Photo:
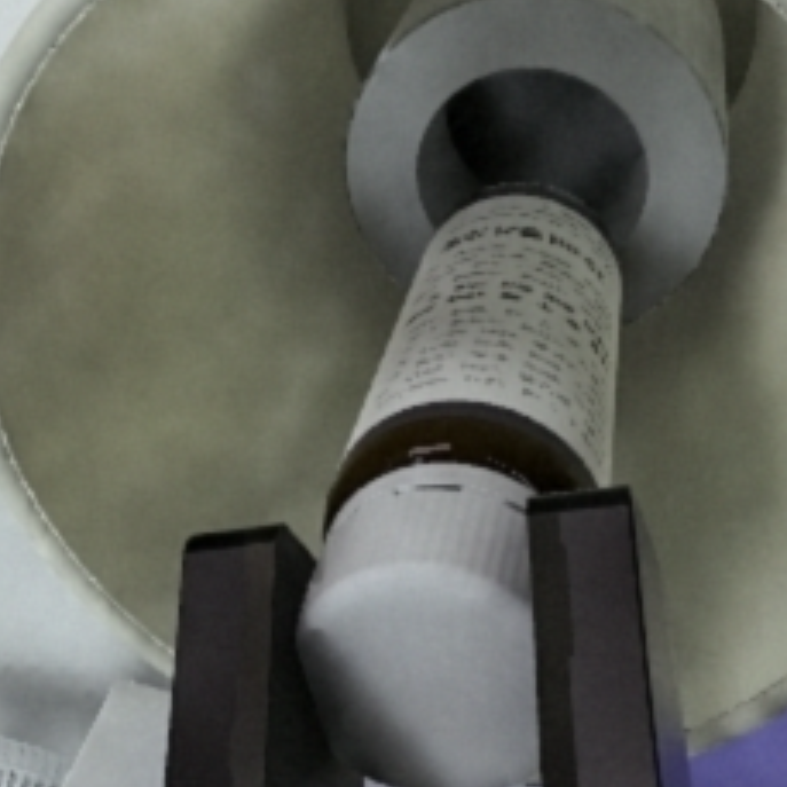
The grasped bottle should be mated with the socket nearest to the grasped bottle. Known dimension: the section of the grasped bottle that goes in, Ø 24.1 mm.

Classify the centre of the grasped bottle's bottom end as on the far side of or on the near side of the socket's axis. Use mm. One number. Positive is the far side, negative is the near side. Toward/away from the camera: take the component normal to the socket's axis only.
10.6
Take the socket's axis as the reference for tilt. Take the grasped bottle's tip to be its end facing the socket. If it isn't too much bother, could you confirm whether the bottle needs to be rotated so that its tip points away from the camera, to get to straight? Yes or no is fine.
No
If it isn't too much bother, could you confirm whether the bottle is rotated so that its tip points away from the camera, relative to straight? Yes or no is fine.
Yes
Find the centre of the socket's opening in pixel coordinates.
(530, 179)
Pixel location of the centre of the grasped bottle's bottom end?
(523, 270)
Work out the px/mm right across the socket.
8.3
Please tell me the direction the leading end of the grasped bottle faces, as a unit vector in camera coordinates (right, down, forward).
[0.19, -0.42, 0.89]
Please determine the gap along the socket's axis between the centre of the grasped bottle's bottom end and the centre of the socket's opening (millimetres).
3.2 mm
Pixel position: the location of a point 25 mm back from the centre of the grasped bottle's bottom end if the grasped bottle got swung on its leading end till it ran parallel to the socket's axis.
(498, 377)
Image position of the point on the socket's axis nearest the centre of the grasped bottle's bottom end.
(527, 190)
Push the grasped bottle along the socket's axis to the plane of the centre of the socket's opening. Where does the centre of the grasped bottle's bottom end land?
(526, 258)
